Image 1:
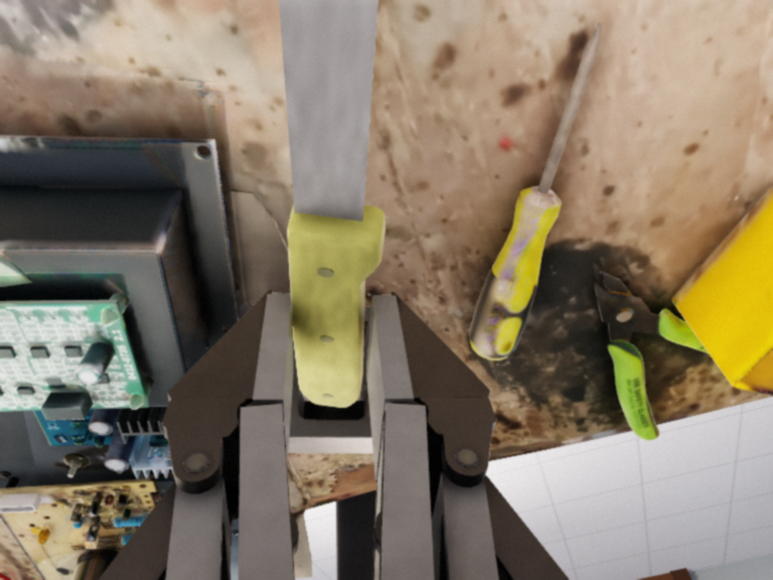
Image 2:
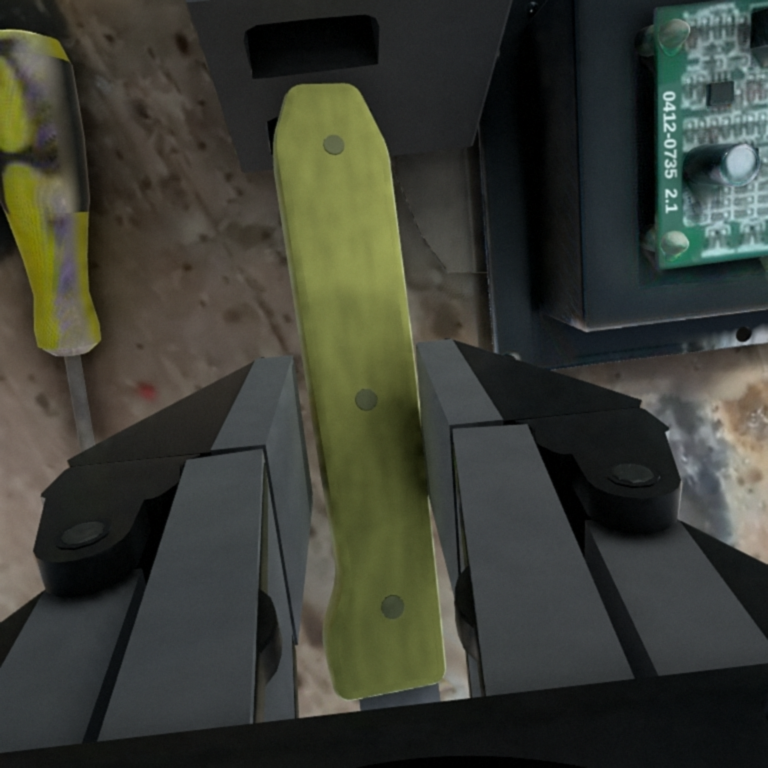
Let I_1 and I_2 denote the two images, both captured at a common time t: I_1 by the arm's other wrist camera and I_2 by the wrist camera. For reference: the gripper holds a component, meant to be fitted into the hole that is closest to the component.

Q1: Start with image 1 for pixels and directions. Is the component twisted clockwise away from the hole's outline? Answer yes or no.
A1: Yes

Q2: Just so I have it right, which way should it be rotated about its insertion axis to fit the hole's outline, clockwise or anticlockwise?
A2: Anticlockwise

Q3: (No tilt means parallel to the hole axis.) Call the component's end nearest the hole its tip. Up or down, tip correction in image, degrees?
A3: Up 7.3°

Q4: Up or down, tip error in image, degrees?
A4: Down 7.3°

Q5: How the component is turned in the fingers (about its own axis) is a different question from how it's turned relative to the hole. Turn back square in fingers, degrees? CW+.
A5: -8.6°
